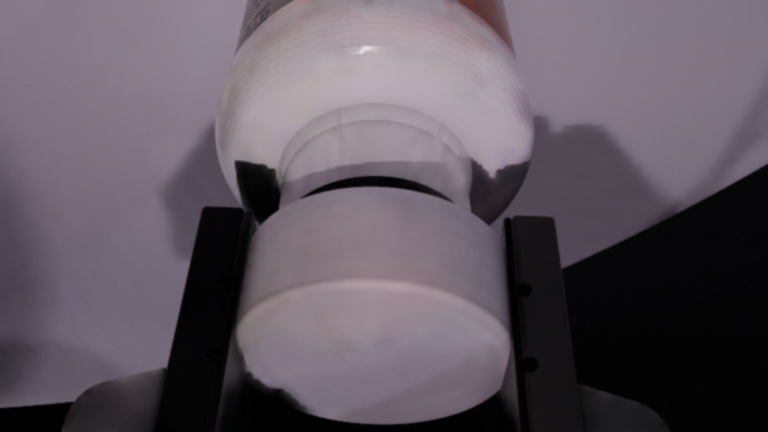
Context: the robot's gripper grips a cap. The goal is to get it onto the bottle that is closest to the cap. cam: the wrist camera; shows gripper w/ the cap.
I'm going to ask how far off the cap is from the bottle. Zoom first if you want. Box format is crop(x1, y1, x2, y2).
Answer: crop(130, 12, 550, 432)
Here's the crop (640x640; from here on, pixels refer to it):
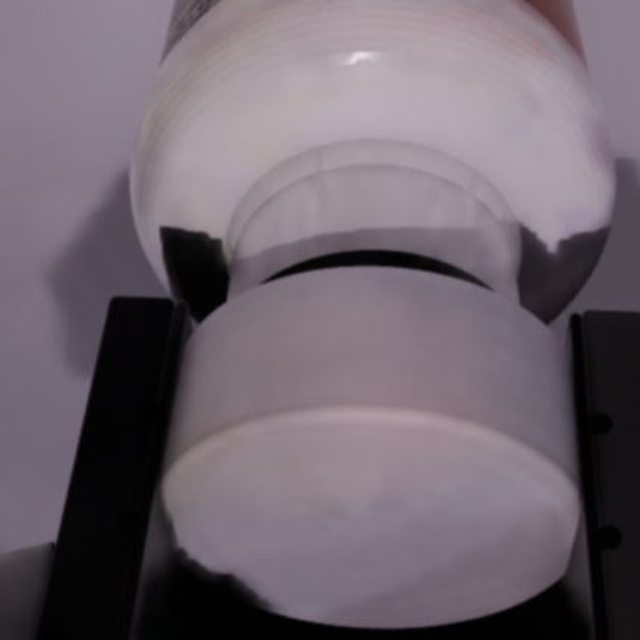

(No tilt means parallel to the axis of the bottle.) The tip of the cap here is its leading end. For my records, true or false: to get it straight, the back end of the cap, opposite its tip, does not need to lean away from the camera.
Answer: True

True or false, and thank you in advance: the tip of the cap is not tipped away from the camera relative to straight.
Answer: True

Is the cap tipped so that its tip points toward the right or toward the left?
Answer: Its tip points toward the right.

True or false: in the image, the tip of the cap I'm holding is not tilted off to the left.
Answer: True

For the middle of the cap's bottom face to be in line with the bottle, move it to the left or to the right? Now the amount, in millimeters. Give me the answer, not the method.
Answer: left, 0.4 mm

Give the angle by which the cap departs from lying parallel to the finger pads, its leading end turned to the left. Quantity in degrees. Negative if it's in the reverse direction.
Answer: 0
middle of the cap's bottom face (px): (377, 398)
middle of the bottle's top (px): (373, 364)
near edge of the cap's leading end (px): (376, 266)
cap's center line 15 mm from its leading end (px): (370, 534)
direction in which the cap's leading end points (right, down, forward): [0.04, -0.77, 0.64]
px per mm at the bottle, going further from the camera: 6.8
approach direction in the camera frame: [-0.01, -0.70, 0.71]
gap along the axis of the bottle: 4.5 mm
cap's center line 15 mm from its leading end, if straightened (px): (377, 524)
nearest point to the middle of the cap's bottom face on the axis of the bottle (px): (373, 397)
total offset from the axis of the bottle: 0.4 mm
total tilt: 6°
